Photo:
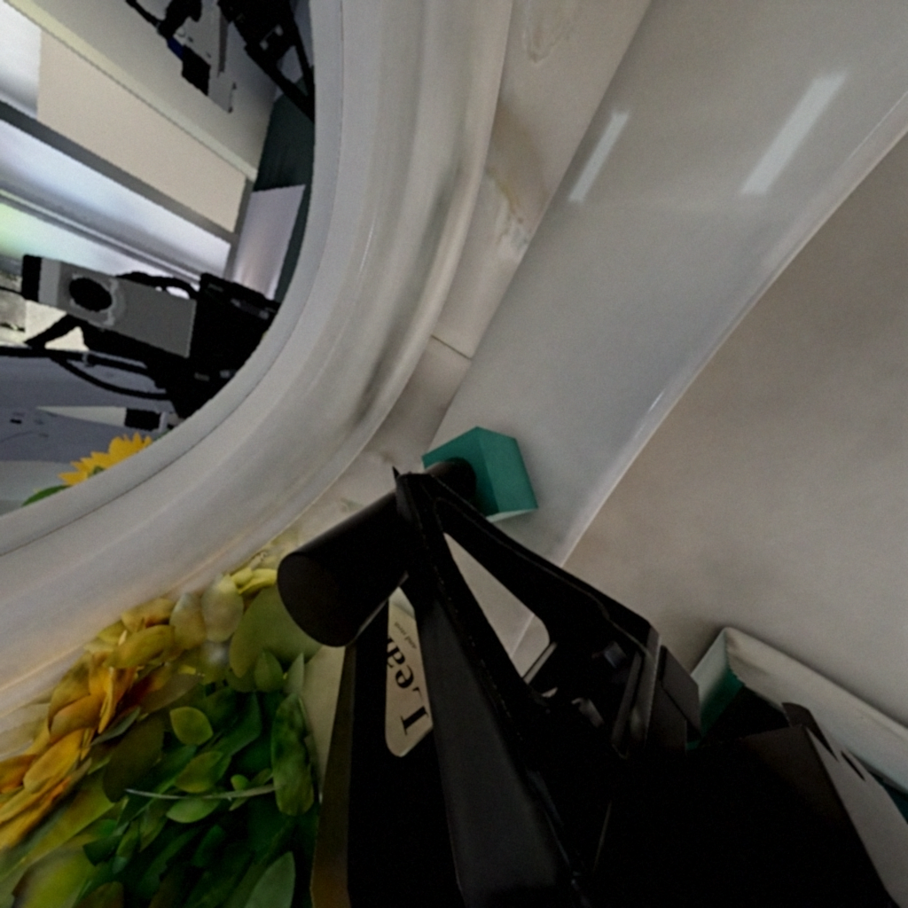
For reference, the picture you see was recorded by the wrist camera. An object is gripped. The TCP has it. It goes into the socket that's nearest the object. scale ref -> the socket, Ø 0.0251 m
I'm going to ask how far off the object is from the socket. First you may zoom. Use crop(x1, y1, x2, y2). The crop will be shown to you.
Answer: crop(160, 370, 490, 700)
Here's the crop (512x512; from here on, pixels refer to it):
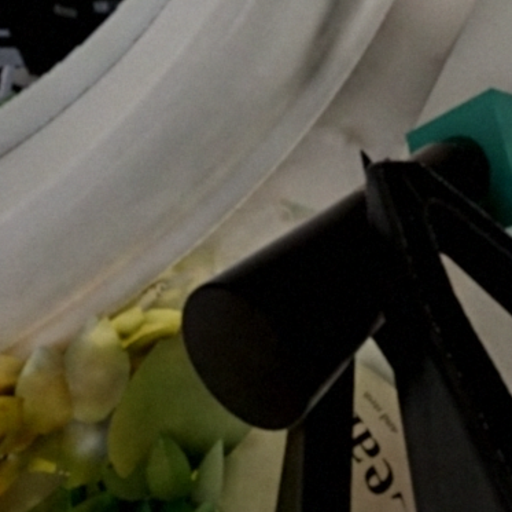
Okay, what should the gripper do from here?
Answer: Tilt the object's back end 20 degrees up in the image and 16 degrees away from the camera, pivoting on its leading end. Move the object 1.9 mm up in the image and 0.8 mm away from the camera. Then guide it straight in.
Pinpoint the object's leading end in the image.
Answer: (446, 181)
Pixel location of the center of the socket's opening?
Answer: (457, 175)
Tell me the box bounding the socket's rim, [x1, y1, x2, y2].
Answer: [427, 135, 490, 216]
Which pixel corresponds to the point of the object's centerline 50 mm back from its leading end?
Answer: (342, 271)
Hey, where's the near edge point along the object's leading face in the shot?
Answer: (484, 178)
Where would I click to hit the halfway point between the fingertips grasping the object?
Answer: (358, 212)
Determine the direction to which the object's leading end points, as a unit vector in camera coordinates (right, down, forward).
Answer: [0.39, -0.24, 0.89]
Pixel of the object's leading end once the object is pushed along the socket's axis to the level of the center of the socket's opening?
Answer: (458, 181)
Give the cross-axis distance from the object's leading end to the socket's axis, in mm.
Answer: 2.1 mm
